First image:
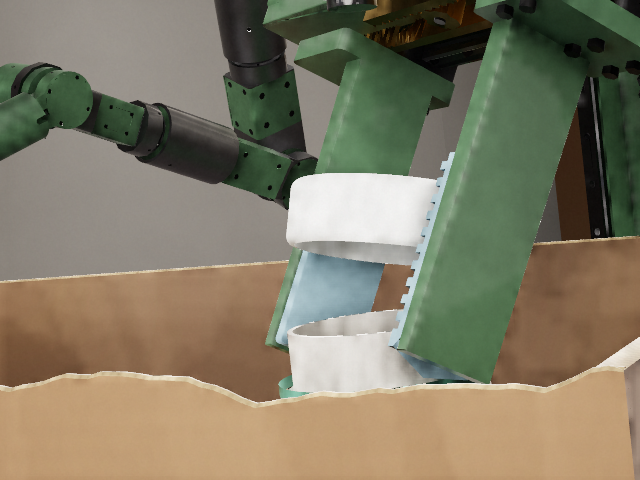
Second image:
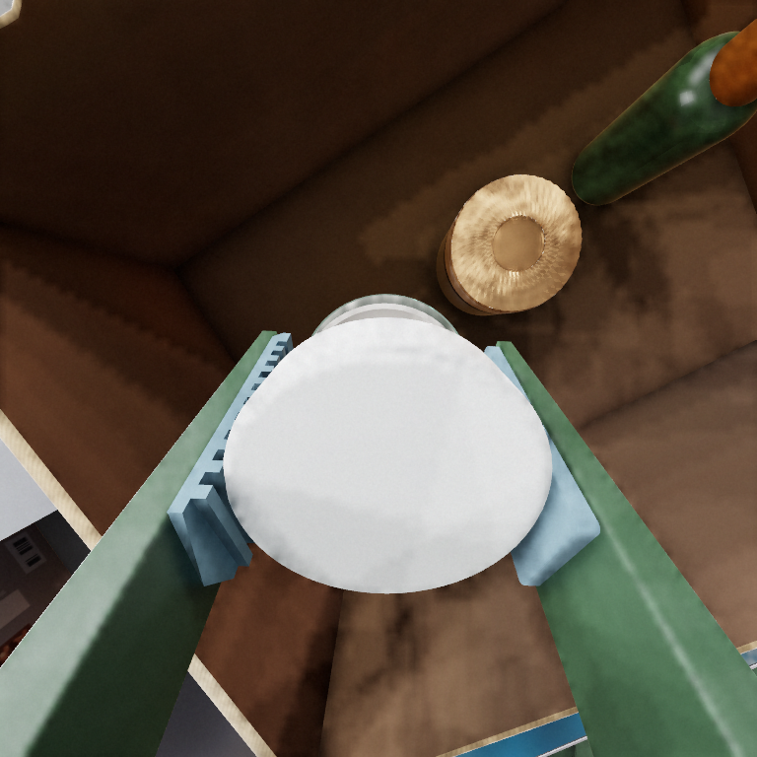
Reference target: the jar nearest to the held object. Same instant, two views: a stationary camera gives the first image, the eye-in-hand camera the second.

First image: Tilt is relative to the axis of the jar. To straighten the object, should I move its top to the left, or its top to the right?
Top to the left
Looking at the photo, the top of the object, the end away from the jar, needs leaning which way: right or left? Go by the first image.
left
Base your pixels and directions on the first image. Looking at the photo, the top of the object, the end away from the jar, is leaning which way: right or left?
right
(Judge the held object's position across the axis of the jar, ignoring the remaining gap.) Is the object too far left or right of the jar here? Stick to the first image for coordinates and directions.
right
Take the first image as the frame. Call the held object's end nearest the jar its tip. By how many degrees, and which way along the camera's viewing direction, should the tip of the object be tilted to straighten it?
10° away from the camera
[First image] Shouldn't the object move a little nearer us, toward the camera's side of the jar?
Yes
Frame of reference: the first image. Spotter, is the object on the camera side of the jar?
No
